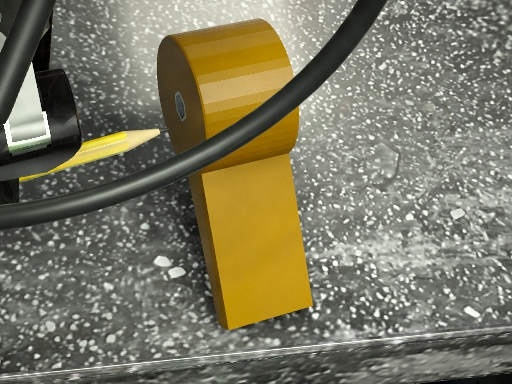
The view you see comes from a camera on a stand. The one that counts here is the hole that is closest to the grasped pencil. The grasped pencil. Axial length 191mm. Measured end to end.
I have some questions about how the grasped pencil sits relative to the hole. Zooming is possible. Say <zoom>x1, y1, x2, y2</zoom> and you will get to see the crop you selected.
<zoom>70, 60, 220, 210</zoom>
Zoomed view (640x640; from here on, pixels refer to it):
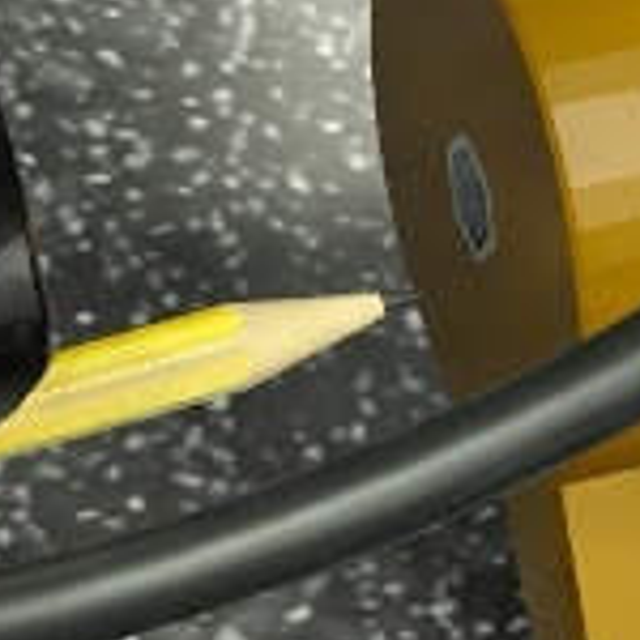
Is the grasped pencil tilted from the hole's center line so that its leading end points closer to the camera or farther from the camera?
closer
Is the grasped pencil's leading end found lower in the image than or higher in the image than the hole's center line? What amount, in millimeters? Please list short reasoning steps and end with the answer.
Leading end at [421, 293], hole at [470, 198]
Gap along the axis ≈ 5.9 mm
Pushed straight in, it lands at [488, 278]
Its miss has a component of 82.6 px down in the image
Scale that way ≈ 12.19 px/mm
Offset = 82.6 / 12.19 = 6.8 mm
So: lower, 6.8 mm
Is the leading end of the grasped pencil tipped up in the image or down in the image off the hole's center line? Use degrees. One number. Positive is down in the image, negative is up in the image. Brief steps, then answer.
Leading end at [421, 293]
30 mm back along its center line: [68, 394]
If it were straight, that would be at [67, 371]
The difference has a component of 23.0 px down in the image
At about 12.51 px/mm, that's 23.0 / 12.51 = 1.8 mm
Its rear end leans asin(1.8 / 30) = 3° that way, so its leading end points up in the image
So: -3
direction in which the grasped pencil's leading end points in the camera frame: [0.93, -0.29, 0.24]
